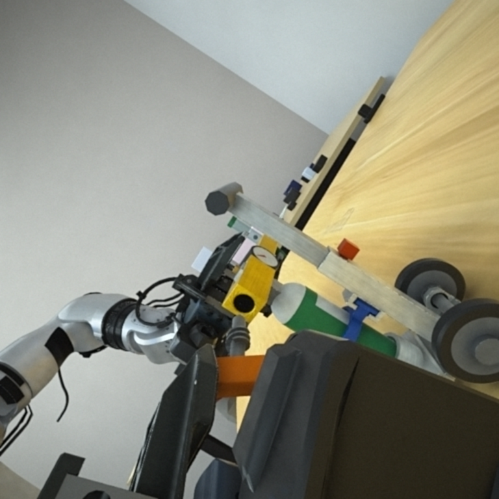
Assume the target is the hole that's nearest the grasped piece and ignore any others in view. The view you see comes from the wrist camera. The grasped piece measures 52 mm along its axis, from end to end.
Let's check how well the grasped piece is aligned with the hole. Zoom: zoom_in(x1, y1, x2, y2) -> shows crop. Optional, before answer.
zoom_in(160, 250, 270, 360)
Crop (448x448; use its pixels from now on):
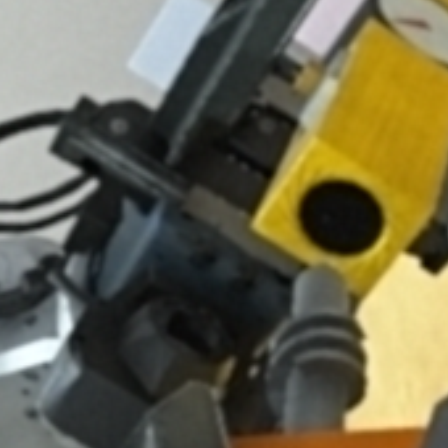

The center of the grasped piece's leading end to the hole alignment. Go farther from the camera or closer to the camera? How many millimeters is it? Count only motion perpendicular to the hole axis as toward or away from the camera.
Farther, 2.5 mm

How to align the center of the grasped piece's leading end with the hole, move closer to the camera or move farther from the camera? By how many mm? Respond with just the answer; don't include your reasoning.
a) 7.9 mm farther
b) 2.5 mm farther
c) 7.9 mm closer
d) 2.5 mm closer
b

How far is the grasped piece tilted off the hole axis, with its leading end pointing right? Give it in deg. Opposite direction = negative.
-10
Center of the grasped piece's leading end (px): x=323, y=268
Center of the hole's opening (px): x=340, y=219
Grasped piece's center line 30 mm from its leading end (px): x=315, y=422
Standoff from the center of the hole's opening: 15.6 mm
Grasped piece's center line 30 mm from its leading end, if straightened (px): x=268, y=418
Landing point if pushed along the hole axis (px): x=345, y=206
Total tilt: 10°
